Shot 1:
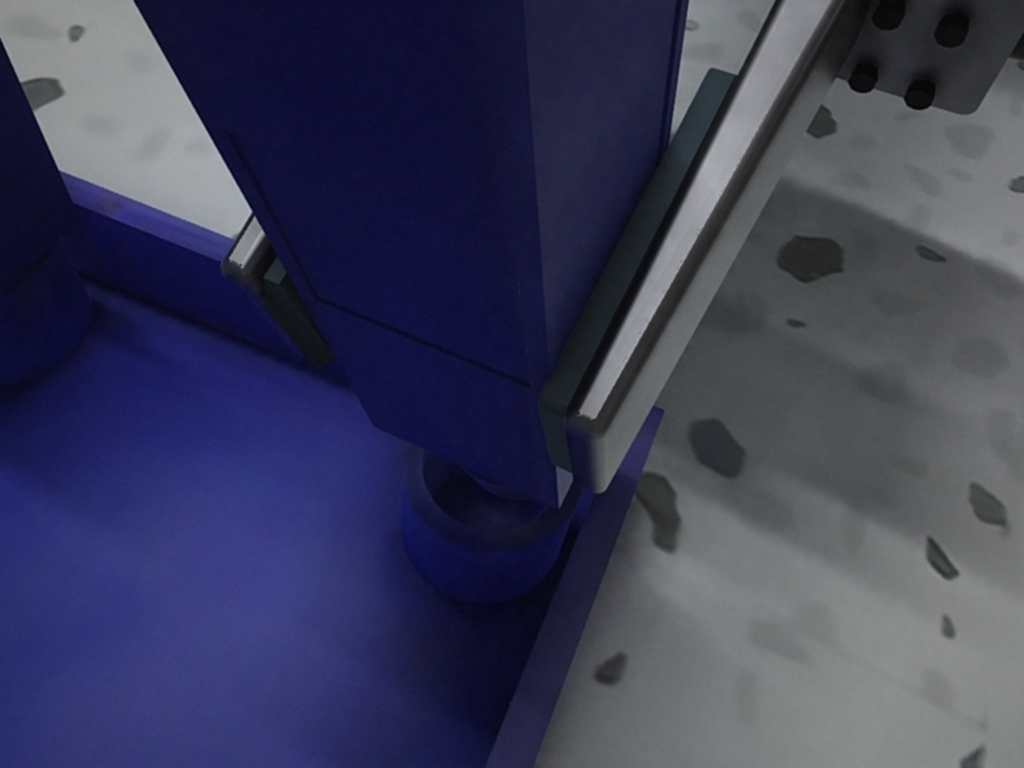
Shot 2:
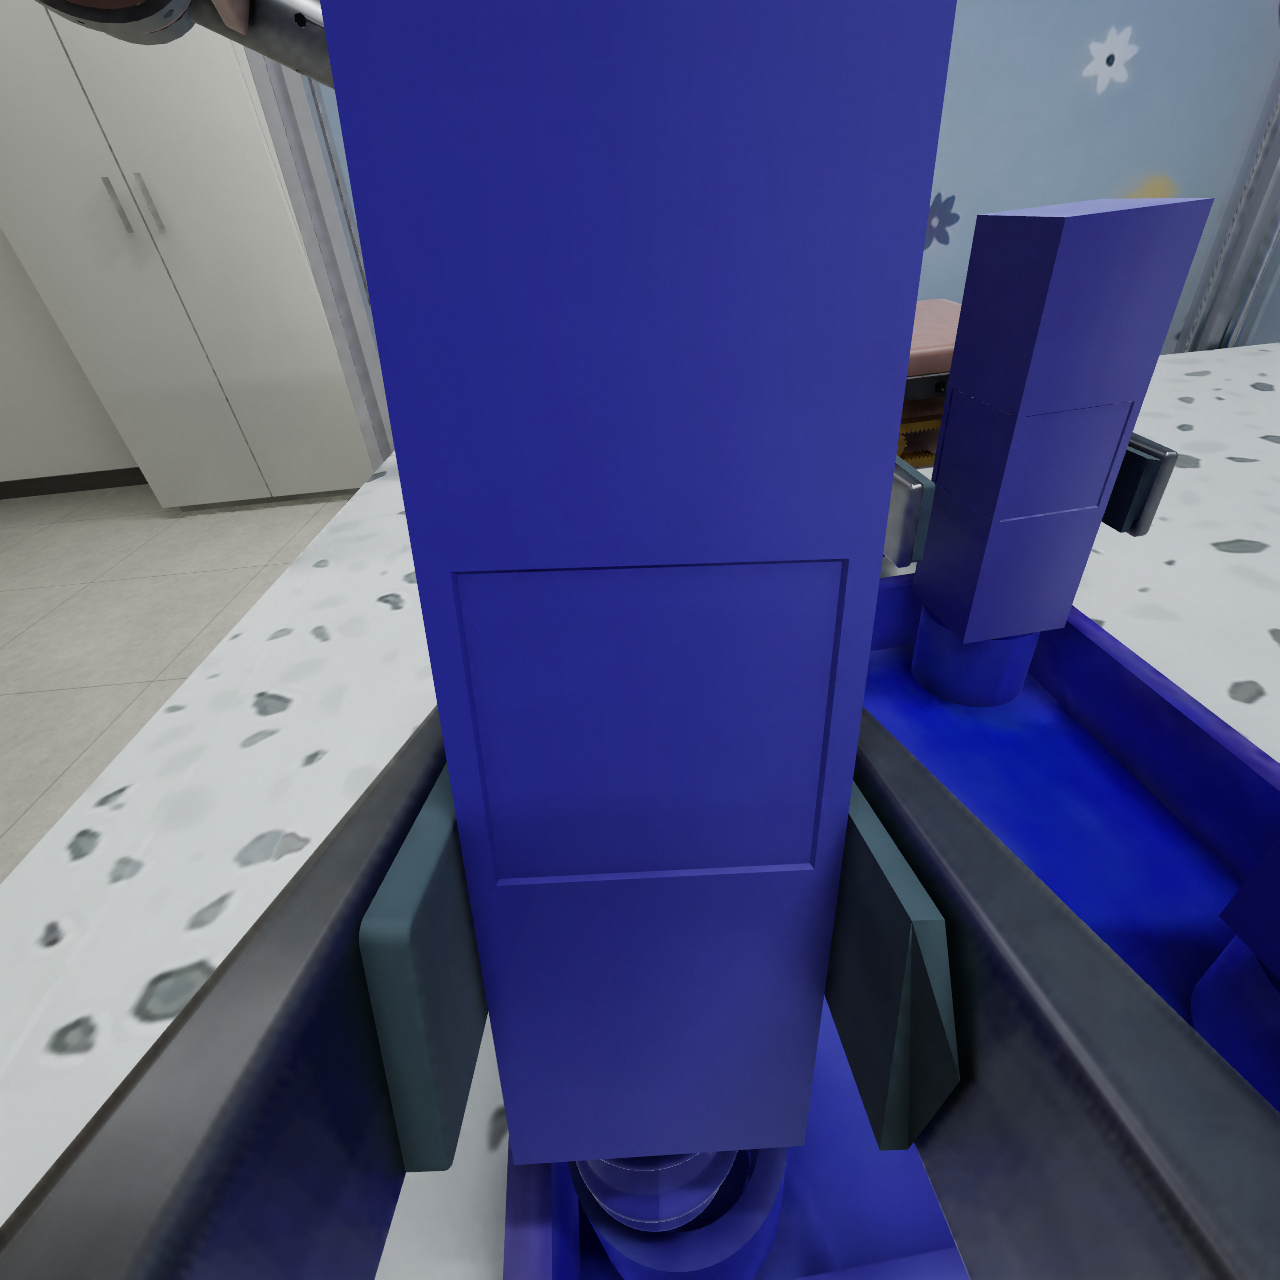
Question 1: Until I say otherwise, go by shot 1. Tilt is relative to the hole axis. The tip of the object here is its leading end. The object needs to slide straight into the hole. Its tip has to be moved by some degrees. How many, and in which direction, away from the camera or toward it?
10 degrees, toward the camera.
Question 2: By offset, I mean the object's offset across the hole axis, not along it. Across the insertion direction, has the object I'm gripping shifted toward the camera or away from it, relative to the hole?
It has shifted away from the camera.
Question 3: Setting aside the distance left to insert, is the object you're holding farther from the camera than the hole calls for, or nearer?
Farther
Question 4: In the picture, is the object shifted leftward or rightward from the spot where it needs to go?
It's shifted rightward.
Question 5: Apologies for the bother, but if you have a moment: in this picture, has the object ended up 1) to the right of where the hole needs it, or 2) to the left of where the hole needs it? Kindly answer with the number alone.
1
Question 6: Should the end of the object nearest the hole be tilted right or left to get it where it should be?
left
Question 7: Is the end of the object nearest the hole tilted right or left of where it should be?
right
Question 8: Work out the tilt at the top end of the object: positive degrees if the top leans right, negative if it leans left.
-8°
